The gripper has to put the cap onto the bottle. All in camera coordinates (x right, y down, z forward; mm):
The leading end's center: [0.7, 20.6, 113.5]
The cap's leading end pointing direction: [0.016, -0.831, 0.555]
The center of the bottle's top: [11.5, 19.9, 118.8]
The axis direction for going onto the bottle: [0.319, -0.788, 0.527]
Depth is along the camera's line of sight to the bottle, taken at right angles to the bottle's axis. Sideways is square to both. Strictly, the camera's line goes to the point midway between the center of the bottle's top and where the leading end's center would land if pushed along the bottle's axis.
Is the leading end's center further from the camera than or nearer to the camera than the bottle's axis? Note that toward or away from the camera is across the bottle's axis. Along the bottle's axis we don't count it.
nearer

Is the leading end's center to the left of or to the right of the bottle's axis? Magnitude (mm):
9 mm left

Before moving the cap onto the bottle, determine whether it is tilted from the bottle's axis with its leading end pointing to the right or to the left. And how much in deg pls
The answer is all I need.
17.6° left
